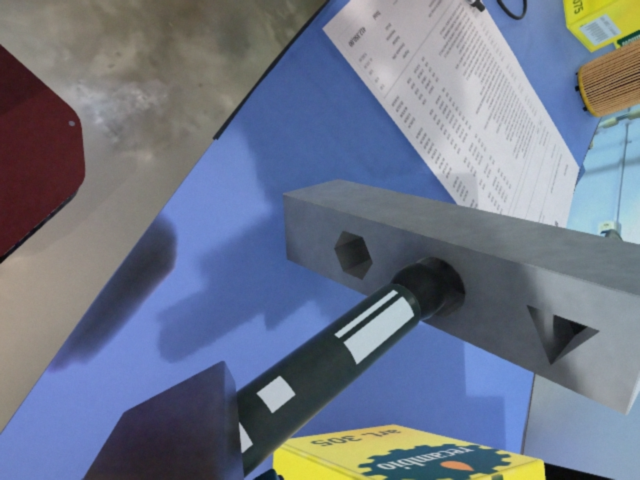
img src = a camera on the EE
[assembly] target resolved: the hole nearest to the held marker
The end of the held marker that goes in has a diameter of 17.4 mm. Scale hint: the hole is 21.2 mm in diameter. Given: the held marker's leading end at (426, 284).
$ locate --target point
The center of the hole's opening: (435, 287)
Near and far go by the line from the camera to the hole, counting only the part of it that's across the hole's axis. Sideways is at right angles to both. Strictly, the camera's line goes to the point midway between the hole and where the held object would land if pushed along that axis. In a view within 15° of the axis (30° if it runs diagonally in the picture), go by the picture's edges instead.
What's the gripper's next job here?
Swing the held marker's rear end 6 degrees toward the top of the picture and 5 degrees to the near side, pivoting on its leading end. Shift the held marker 0.24 cm toward the bottom of the picture. Then push it straight in.
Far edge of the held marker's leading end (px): (411, 292)
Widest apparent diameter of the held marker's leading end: 50 px
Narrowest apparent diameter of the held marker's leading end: 34 px
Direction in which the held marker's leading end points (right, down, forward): [0.71, -0.39, 0.58]
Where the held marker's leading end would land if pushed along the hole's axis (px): (432, 280)
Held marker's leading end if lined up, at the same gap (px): (429, 290)
